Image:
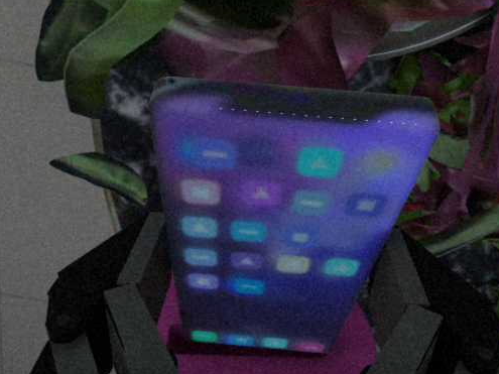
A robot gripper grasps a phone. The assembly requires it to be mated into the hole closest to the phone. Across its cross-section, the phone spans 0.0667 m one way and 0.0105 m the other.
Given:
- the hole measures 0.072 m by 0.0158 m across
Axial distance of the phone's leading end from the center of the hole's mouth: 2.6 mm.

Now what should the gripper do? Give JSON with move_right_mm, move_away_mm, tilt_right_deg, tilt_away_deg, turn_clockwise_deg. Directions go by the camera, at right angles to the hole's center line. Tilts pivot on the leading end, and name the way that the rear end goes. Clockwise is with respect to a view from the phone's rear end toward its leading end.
{"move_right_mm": -4.8, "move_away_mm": 0.0, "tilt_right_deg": -3, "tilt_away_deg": 11, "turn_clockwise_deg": -2}
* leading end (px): (256, 337)
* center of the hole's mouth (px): (246, 340)
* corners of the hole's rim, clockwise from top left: (170, 323), (324, 327), (327, 358), (164, 353)
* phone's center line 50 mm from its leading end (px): (265, 283)
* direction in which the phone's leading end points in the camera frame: [-0.03, 0.62, 0.79]
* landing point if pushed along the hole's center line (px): (256, 340)
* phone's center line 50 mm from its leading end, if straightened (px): (257, 262)
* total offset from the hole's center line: 5 mm
